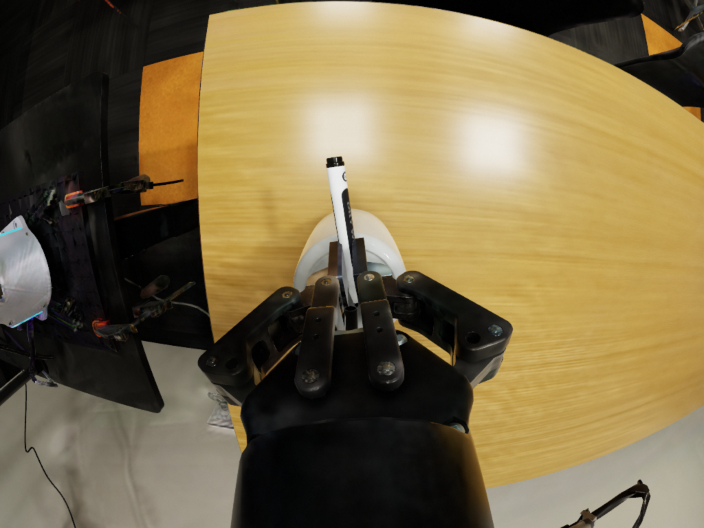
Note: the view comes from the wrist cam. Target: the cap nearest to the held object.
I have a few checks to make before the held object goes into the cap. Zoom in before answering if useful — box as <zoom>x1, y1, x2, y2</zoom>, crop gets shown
<zoom>300, 240, 400, 340</zoom>
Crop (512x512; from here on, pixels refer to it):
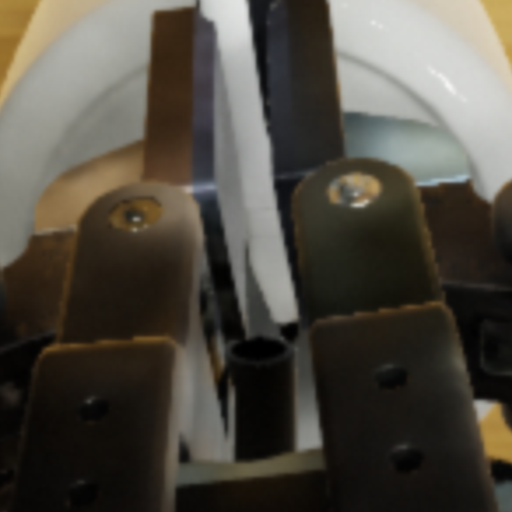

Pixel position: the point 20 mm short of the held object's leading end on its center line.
(269, 202)

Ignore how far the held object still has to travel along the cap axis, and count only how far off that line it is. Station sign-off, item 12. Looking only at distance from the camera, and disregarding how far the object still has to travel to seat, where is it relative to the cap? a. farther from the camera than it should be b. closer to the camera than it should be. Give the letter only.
b

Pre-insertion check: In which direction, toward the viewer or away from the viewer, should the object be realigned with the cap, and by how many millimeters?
Away from the viewer, 7.4 mm

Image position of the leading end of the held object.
(291, 344)

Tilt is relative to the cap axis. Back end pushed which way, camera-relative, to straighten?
Away from the camera.

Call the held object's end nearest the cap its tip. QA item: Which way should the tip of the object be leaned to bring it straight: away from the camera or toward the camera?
The tip should be leaned 5° toward the camera.

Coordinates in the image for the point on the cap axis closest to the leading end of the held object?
(258, 322)

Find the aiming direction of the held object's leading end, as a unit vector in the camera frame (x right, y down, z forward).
[0.14, 0.93, 0.35]

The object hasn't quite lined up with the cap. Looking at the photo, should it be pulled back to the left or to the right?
It should be pulled back to the left.

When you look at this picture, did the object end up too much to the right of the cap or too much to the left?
right

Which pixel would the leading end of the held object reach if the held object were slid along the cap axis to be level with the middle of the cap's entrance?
(292, 371)

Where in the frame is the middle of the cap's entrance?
(258, 349)
